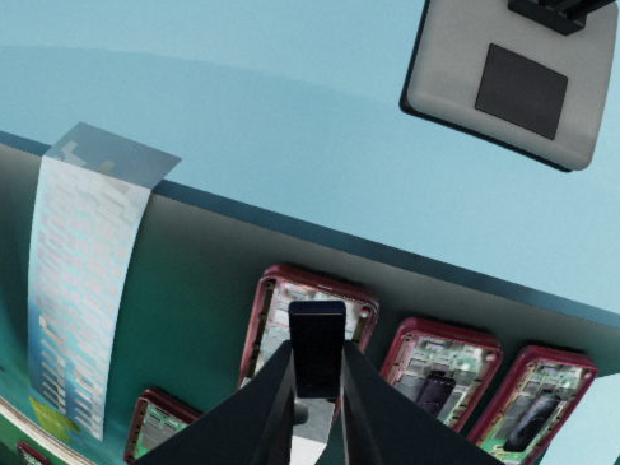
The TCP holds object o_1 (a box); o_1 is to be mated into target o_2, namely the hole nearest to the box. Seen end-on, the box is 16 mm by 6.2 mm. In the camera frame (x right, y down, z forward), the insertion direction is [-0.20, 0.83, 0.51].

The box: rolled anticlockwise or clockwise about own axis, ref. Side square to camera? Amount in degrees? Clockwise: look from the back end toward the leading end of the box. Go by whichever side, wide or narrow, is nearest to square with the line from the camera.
0°

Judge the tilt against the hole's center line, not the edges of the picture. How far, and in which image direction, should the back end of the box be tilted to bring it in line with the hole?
12° to the right

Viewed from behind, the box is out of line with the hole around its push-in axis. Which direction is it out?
Counterclockwise

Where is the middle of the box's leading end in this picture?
(318, 394)

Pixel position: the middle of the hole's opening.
(282, 409)

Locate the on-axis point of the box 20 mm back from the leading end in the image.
(317, 362)

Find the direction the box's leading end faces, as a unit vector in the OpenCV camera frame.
[0.02, 0.85, 0.52]

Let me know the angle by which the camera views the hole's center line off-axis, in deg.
29

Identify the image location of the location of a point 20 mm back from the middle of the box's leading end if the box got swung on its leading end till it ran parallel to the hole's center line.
(331, 362)

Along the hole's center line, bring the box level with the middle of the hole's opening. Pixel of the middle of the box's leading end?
(309, 413)
